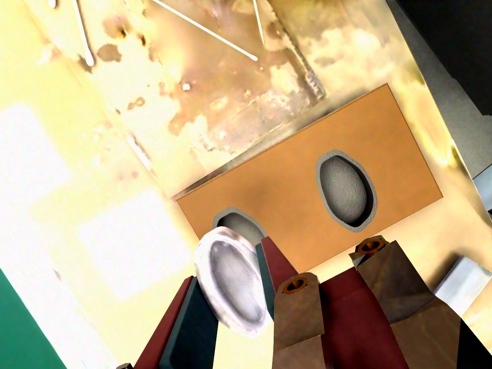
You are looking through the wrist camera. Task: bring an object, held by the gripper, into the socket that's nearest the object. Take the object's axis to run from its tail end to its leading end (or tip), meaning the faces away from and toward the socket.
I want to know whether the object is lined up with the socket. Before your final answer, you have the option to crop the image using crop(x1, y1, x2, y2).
crop(90, 139, 320, 369)
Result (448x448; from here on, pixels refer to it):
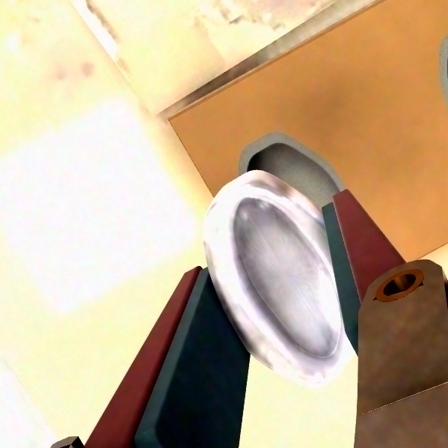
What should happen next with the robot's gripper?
Move the object 4 mm right and 6 mm farther from the camera. Then slide it straight in.
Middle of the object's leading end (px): [287, 262]
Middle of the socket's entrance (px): [300, 210]
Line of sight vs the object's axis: 20 deg
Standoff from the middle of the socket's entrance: 59 mm
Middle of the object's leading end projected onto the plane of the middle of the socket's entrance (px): [288, 194]
